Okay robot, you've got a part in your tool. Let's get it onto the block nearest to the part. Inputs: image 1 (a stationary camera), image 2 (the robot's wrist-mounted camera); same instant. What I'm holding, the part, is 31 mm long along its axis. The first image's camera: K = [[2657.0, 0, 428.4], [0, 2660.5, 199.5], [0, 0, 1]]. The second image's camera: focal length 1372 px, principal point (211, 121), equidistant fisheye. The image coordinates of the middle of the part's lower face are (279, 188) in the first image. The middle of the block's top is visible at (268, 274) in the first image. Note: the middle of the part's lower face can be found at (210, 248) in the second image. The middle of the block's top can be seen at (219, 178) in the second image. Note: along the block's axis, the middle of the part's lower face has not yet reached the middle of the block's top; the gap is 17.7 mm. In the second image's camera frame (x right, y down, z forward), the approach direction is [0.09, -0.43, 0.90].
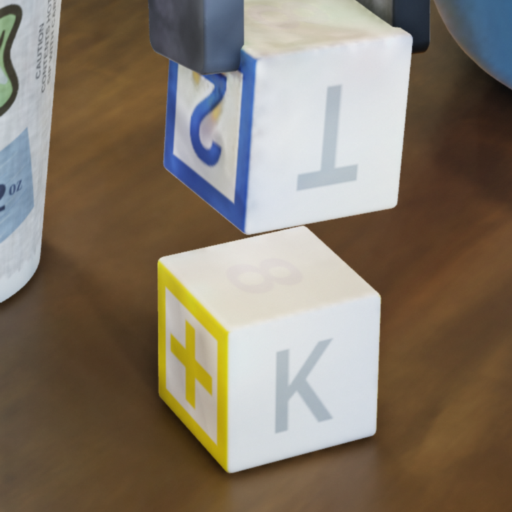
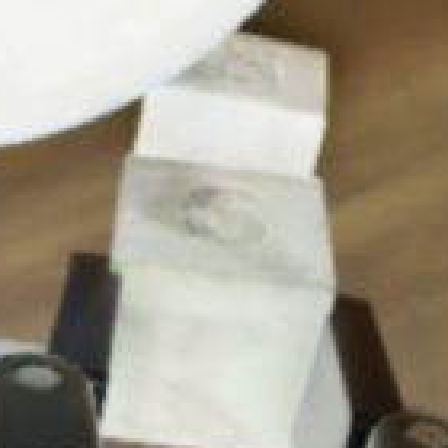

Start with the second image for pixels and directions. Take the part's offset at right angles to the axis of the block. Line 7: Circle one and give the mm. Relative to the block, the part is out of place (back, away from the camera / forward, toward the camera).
Back, away from the camera, 2.6 mm

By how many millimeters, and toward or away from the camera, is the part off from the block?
2.6 mm away from the camera.

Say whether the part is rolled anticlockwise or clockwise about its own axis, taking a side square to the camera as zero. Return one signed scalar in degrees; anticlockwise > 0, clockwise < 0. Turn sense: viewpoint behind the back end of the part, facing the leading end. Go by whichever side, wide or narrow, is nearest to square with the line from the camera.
-6

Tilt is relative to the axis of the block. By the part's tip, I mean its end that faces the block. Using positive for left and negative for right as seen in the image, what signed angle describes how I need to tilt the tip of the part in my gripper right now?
-4°

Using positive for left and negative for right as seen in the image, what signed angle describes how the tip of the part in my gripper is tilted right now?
4°

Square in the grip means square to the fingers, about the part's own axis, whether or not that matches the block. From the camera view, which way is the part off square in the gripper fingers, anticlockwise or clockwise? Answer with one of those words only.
anticlockwise

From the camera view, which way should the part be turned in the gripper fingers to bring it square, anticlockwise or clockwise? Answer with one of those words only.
clockwise

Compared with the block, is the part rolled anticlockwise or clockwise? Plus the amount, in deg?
Anticlockwise, 3 degrees

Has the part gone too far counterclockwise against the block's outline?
Yes

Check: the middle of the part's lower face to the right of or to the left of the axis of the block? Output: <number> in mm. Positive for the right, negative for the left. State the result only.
0.4
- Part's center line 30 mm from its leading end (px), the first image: (291, 22)
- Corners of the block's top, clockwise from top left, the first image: (154, 255), (305, 222), (384, 294), (227, 331)
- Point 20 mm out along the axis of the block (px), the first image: (269, 170)
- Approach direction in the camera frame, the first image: [-0.04, 0.89, 0.45]
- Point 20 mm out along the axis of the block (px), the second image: (208, 240)
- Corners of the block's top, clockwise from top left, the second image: (146, 79), (328, 118), (288, 271), (116, 234)
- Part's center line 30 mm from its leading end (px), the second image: (206, 362)
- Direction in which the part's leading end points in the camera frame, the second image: [0.02, -0.43, 0.90]
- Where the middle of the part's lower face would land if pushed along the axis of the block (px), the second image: (220, 192)
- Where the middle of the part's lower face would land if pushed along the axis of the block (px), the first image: (278, 280)

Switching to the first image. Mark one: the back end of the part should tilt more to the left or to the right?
left

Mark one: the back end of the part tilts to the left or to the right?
right
